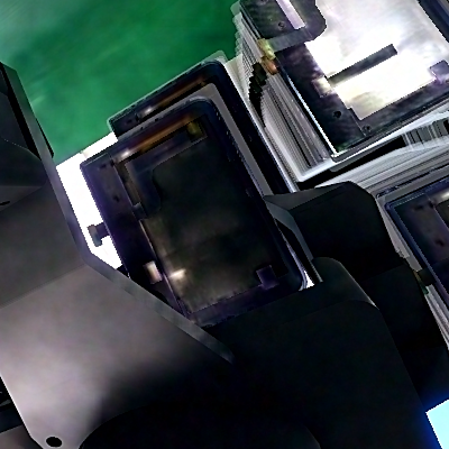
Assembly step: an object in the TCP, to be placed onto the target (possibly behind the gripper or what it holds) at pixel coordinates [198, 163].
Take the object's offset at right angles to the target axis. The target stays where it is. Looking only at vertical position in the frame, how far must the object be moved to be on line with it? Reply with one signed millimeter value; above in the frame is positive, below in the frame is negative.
+35 mm
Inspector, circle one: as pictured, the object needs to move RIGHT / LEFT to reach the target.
Right
